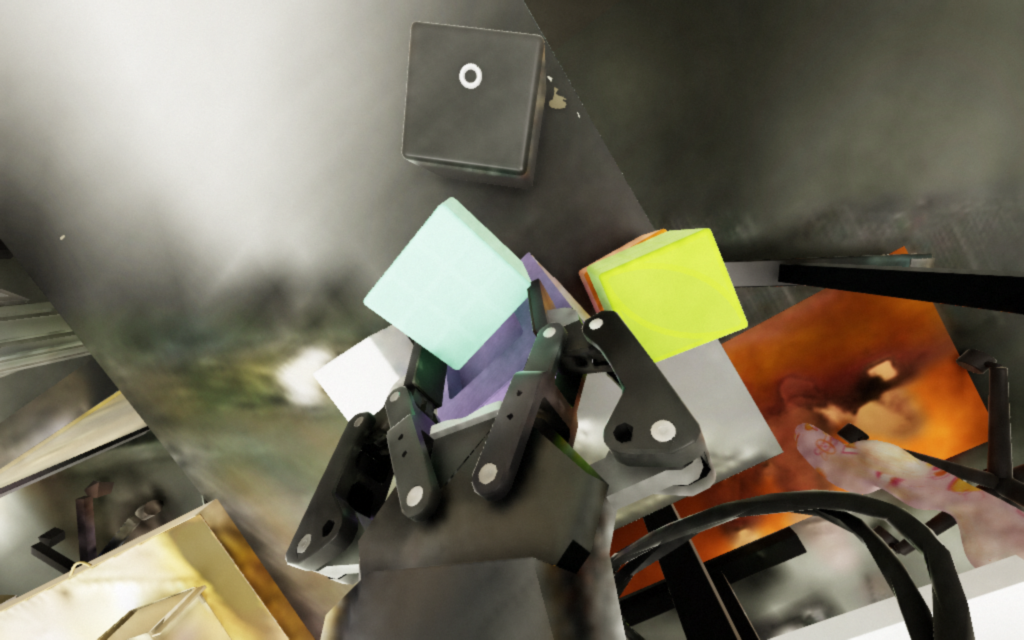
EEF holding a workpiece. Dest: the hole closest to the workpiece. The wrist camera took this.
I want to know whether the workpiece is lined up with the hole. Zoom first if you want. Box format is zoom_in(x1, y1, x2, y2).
zoom_in(420, 180, 720, 480)
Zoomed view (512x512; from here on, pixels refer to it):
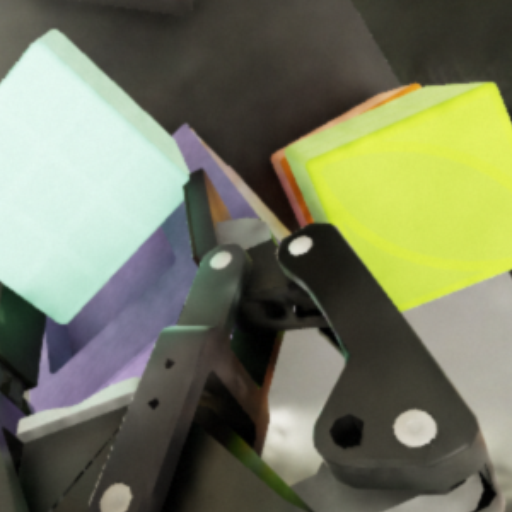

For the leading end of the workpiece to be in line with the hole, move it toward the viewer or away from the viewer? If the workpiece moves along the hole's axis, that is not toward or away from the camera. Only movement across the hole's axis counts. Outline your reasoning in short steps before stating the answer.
Leading end at (126, 227), hole at (99, 275)
Gap along the axis ≈ 15.2 mm
Pushed straight in, it lands at (156, 252)
Its miss has a component of 30.6 px toward the viewer
Scale that way ≈ 1.38 px/mm
Offset = 30.6 / 1.38 = 22.2 mm
=> away

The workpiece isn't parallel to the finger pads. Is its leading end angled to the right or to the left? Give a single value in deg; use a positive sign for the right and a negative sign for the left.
19

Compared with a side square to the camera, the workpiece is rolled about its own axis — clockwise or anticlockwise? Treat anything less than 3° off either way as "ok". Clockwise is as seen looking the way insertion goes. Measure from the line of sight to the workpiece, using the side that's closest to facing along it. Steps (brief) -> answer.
Across its leading end, its midline runs from (69, 289) to (187, 161)
Square to the camera, that would run from (70, 297) to (182, 158)
So it's rolled about 15° clockwise
=> clockwise

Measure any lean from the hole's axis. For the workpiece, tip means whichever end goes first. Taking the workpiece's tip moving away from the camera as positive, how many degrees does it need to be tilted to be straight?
13°

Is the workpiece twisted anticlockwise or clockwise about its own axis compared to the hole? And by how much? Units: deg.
0°
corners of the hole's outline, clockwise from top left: (39, 286), (142, 186), (178, 260), (50, 377)
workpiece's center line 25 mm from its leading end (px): (67, 180)
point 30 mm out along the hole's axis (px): (39, 230)
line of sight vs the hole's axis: 62°
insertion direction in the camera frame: [0.66, 0.55, 0.51]
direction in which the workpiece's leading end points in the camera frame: [0.74, 0.60, 0.31]
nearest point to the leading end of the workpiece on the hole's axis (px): (70, 253)
